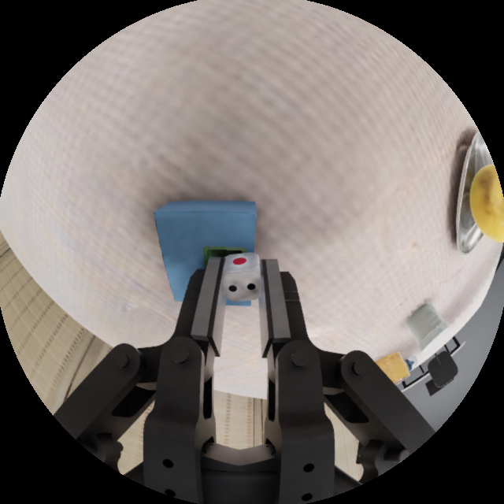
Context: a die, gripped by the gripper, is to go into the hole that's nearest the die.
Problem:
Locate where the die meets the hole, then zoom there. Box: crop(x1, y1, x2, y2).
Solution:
crop(190, 220, 310, 340)
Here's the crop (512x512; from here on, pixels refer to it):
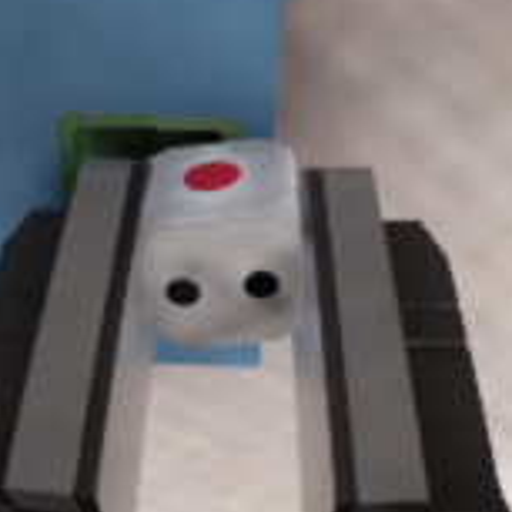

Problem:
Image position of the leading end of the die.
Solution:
(224, 203)

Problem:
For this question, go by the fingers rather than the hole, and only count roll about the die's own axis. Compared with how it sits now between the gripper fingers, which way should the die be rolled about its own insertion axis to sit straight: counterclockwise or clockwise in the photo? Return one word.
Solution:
clockwise

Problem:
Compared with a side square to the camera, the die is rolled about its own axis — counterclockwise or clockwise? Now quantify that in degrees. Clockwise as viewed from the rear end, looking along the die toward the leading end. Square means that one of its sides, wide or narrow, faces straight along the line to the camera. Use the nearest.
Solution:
9 deg counterclockwise

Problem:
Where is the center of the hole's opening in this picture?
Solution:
(149, 193)

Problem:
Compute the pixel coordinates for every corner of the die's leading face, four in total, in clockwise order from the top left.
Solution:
(139, 148), (289, 131), (302, 253), (166, 267)

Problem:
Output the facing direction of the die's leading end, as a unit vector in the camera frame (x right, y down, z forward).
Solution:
[-0.03, -0.46, 0.89]

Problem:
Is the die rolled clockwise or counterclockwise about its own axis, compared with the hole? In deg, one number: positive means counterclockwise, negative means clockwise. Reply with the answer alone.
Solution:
9

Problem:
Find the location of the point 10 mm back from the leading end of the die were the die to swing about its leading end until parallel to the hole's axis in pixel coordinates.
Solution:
(220, 260)

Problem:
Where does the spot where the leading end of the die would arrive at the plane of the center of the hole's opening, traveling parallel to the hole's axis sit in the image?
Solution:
(224, 195)

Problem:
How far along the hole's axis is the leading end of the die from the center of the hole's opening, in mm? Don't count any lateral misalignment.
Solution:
1.6 mm

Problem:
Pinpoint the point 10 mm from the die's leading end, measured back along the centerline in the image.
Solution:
(222, 256)

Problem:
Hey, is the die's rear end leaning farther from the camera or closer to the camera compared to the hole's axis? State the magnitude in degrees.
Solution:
3 deg closer

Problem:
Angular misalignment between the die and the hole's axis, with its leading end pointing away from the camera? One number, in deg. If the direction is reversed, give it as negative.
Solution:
3
